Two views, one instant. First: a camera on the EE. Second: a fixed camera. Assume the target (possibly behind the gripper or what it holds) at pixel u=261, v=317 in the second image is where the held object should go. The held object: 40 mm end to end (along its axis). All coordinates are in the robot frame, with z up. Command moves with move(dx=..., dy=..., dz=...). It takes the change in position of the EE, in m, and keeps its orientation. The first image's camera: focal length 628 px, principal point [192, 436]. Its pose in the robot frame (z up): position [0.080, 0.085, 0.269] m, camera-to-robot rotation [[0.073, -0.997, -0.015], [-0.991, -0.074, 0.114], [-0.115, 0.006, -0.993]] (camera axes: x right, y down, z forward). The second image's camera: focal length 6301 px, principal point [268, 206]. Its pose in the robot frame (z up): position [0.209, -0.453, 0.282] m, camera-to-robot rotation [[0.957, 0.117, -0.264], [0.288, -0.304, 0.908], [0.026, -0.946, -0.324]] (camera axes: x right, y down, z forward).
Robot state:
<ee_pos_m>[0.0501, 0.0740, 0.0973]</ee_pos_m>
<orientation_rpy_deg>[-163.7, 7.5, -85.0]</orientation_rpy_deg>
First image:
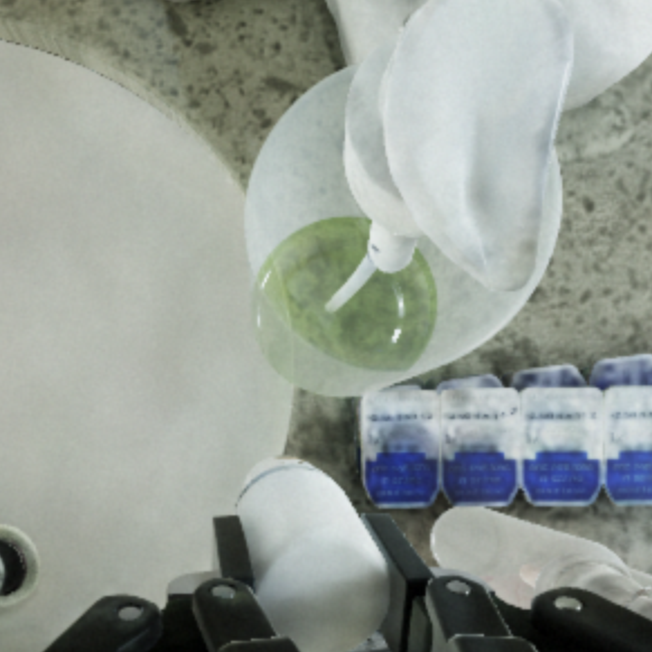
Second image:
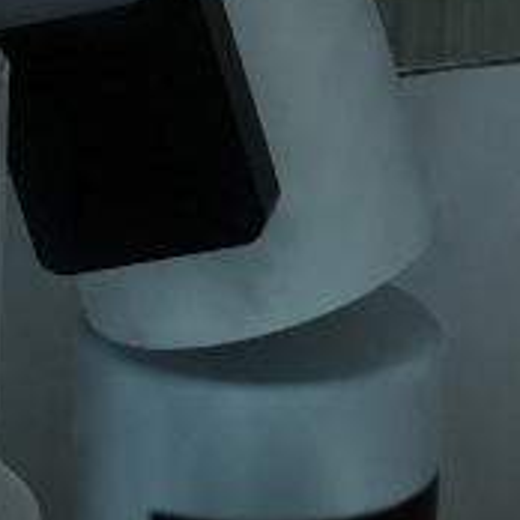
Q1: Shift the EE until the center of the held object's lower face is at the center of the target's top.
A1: move(dx=-0.0001, dy=0.0000, dz=-0.0054)
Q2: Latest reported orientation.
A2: [-163.7, 7.5, -85.0]
